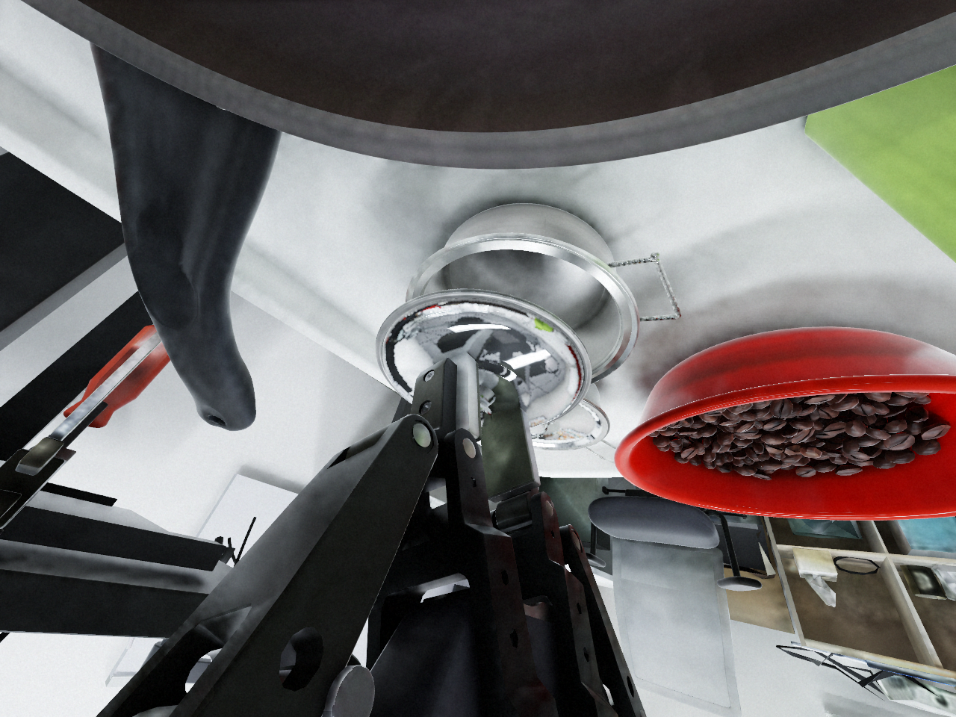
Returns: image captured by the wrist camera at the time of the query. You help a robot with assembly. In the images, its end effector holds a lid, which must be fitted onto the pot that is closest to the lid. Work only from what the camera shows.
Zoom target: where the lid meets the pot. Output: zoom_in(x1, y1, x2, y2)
zoom_in(300, 70, 740, 510)
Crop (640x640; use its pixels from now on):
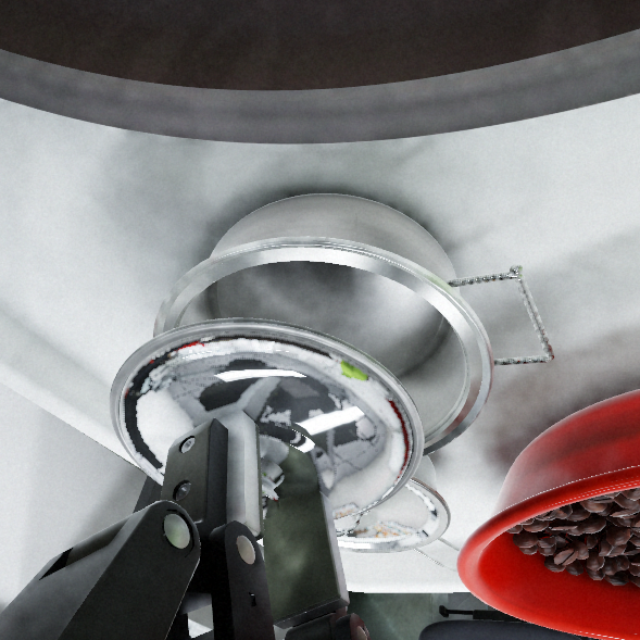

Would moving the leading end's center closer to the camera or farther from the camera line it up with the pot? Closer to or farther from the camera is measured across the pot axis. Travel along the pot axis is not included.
Closer

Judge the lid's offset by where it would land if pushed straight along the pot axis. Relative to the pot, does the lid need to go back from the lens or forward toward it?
Forward toward the lens, 10.9 mm.

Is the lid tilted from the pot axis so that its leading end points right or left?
Left

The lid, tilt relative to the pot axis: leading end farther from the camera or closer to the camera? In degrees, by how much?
Farther, 5.8 degrees

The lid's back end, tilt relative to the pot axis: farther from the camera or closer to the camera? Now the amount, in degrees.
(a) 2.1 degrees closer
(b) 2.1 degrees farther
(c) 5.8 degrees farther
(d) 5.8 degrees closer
d
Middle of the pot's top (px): x=311, y=386
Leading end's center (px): x=262, y=441
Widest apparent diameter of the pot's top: 344 px
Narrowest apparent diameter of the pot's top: 227 px
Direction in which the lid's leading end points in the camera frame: [0.15, -0.75, 0.64]
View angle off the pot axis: 50.5 degrees
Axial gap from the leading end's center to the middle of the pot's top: 16.9 mm
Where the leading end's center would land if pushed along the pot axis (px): x=272, y=399
